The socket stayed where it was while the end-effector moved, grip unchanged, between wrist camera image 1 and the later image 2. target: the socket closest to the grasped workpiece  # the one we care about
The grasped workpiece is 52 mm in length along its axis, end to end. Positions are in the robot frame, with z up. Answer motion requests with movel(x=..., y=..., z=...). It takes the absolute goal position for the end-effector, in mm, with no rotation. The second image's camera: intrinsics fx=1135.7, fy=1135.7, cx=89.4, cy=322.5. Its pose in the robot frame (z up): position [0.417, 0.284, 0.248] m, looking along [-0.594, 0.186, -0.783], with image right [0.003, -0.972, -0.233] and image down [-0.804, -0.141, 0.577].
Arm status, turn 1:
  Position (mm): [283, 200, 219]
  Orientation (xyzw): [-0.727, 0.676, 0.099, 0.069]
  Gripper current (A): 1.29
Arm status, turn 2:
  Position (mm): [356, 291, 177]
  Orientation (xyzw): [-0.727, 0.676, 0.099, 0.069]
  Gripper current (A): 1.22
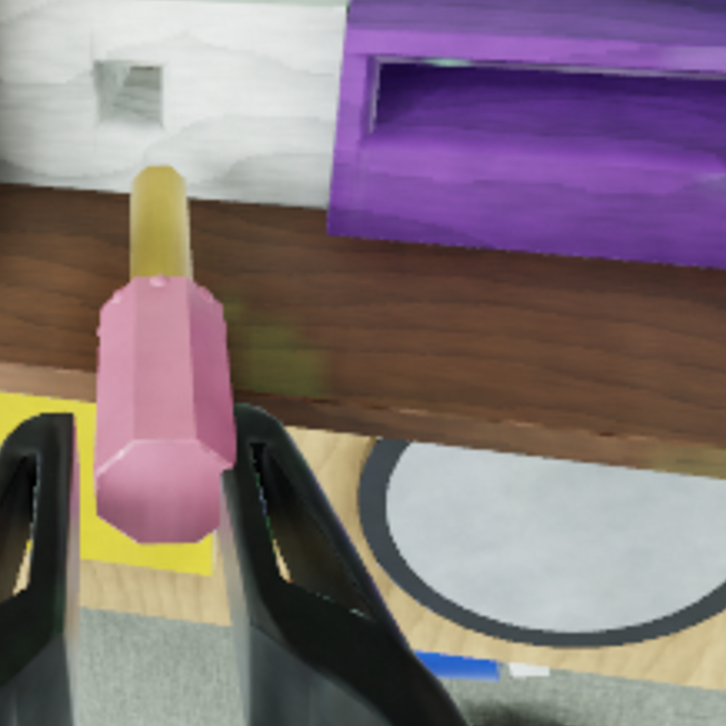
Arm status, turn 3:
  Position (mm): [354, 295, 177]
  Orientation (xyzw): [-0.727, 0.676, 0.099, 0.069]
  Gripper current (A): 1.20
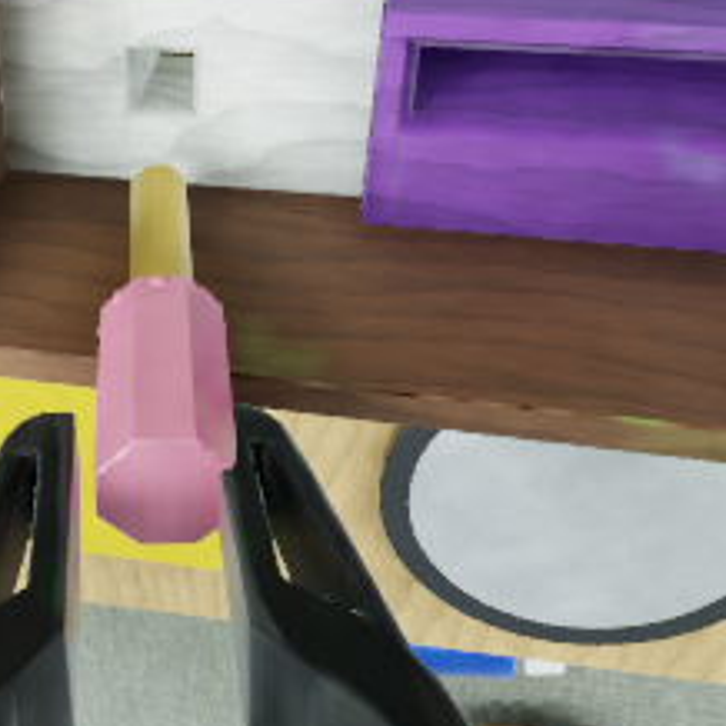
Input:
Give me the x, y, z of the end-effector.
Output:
[354, 295, 177]
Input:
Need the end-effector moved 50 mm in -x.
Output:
movel(x=304, y=295, z=177)
